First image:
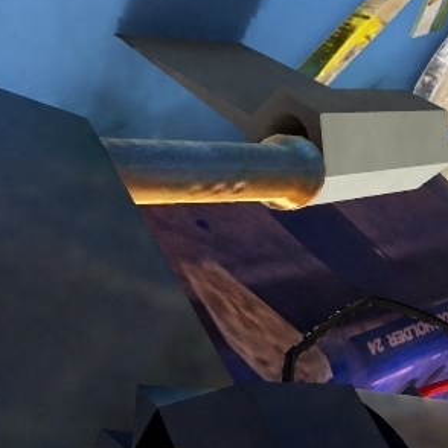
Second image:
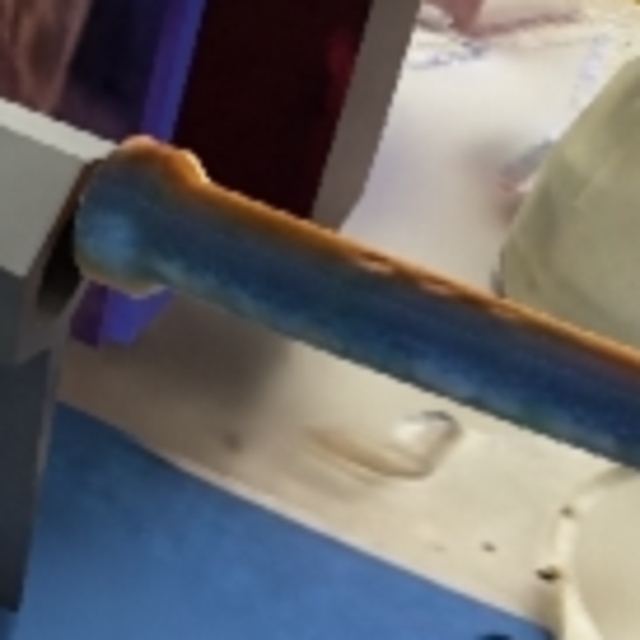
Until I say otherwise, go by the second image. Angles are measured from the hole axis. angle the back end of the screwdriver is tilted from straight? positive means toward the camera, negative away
+14°

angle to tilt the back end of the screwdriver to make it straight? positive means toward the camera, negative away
-14°

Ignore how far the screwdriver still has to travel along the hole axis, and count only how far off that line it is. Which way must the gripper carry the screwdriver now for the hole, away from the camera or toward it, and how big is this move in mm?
Away from the camera, 3.6 mm.

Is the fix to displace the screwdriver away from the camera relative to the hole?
Yes

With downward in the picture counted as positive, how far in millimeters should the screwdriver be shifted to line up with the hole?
+6.3 mm

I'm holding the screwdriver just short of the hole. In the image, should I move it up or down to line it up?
down
